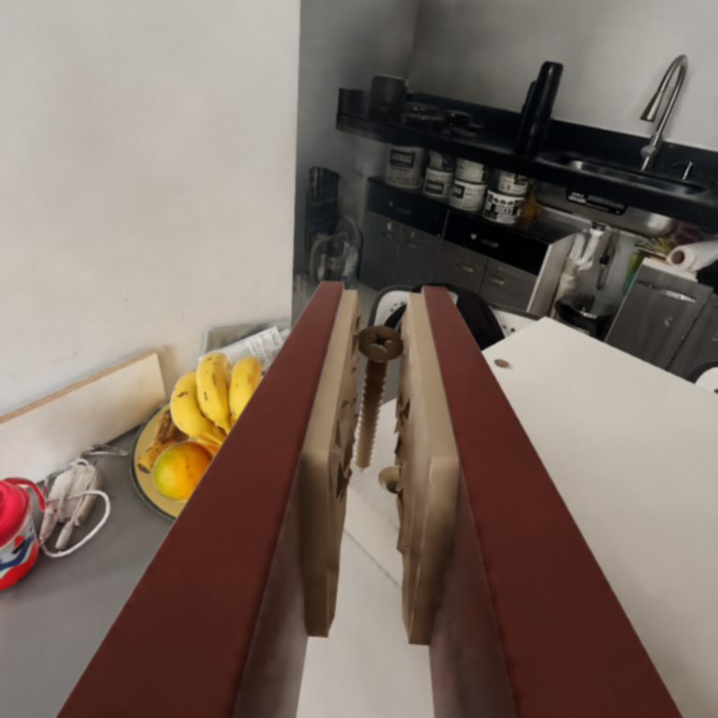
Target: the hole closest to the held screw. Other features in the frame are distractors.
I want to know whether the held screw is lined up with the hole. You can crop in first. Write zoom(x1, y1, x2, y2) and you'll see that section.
zoom(270, 340, 490, 560)
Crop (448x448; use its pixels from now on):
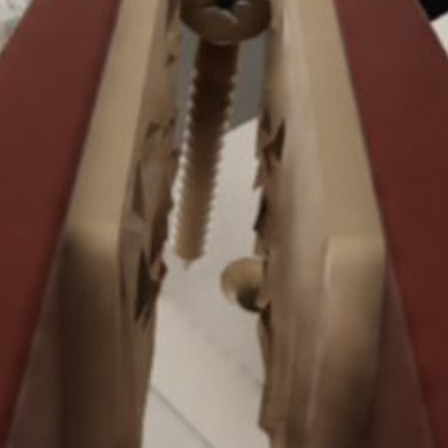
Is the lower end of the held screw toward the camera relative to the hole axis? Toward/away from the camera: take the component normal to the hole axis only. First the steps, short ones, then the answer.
Lower end at x=185, y=271, hole at x=256, y=285
Gap along the axis ≈ 3.7 mm
Pushed straight in, it lands at x=181, y=296
Its miss has a component of 26.5 px toward the camera
Scale that way ≈ 7.47 px/mm
Offset = 26.5 / 7.47 = 3.5 mm
=> Yes
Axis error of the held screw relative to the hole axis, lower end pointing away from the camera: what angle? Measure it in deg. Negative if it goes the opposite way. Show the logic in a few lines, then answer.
Lower end at x=185, y=271
30 mm back along its center line: x=216, y=64
If it were straight, that would be at x=225, y=19
The difference has a component of 40.1 px toward the camera
At about 6.97 px/mm, that's 40.1 / 6.97 = 5.8 mm
Its upper end leans asin(5.8 / 30) = 11° that way, so its lower end points away from the camera
=> 11
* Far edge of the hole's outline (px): x=259, y=262
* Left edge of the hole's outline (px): x=225, y=278
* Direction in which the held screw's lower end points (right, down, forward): [-0.08, 0.71, 0.70]
